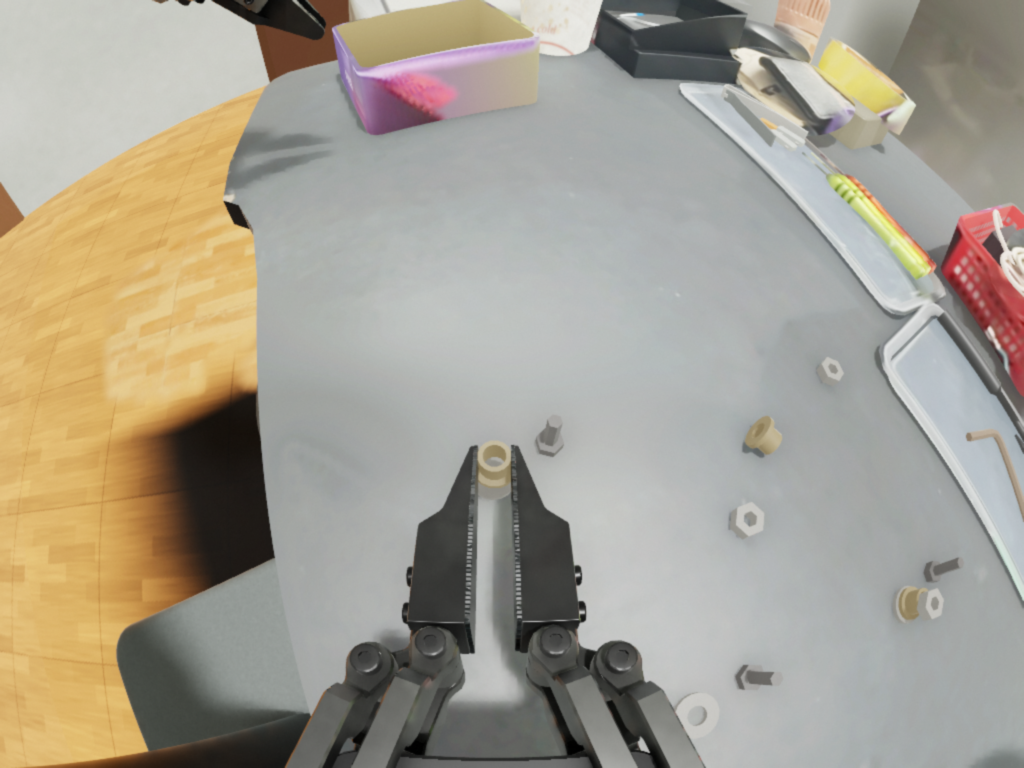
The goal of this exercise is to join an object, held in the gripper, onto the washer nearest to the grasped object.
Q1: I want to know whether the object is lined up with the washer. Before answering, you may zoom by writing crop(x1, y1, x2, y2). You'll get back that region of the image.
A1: crop(430, 430, 550, 550)
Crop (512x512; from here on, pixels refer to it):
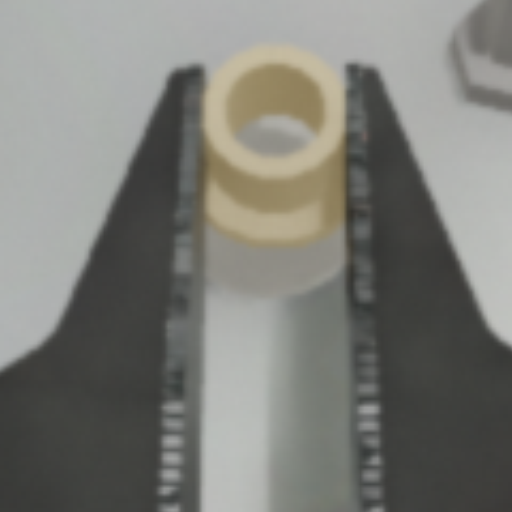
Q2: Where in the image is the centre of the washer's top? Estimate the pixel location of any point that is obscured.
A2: (268, 194)
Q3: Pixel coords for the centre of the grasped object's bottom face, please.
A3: (275, 159)
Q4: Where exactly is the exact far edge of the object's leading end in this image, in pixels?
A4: (275, 71)
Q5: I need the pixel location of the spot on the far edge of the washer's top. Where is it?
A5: (267, 100)
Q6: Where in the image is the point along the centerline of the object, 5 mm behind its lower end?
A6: (275, 132)
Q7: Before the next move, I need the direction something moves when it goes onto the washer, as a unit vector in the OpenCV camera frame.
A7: [-0.03, 0.50, 0.86]
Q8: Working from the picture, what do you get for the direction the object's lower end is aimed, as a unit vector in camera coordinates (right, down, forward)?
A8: [-0.03, 0.53, 0.85]
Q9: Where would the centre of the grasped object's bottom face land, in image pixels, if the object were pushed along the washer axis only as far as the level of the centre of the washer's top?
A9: (275, 221)
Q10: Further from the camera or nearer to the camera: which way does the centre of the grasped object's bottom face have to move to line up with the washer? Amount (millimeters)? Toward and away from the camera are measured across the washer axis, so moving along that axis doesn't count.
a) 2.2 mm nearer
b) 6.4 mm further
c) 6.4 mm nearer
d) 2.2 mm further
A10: d
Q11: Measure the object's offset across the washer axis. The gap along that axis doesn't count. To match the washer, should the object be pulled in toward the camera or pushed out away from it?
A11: Pushed out
